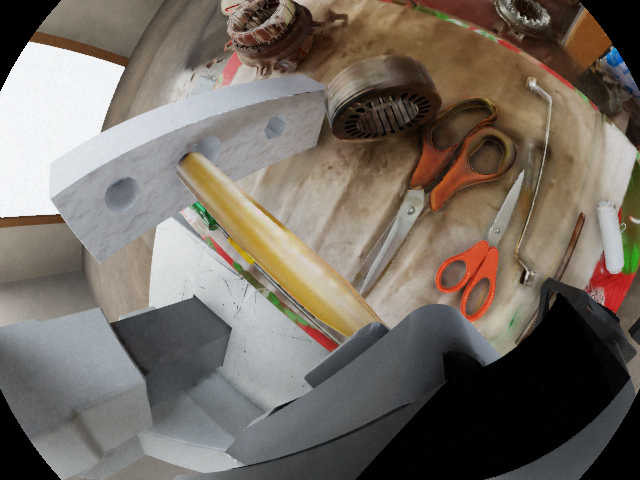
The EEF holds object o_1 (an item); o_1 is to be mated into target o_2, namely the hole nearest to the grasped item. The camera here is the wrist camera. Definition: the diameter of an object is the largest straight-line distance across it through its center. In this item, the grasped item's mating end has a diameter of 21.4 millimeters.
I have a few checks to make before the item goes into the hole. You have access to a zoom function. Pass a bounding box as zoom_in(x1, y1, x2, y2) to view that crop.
zoom_in(80, 100, 250, 270)
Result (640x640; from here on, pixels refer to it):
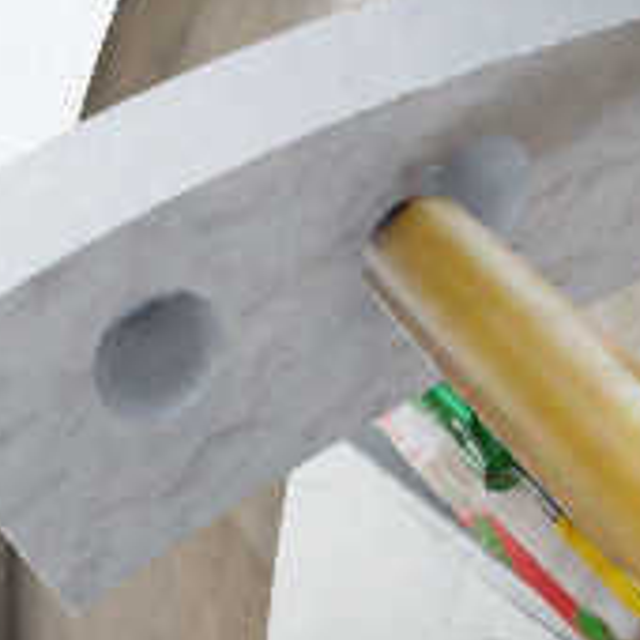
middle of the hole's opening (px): x=476, y=198
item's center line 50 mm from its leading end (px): x=571, y=411
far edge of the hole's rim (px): x=507, y=234
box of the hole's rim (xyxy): [415, 135, 533, 258]
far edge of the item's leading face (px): x=436, y=267
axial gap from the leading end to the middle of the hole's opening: 10.5 mm
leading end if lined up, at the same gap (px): x=502, y=224
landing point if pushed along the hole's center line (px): x=385, y=213

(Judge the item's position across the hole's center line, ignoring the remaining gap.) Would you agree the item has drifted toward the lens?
Yes

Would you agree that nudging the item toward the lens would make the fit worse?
Yes
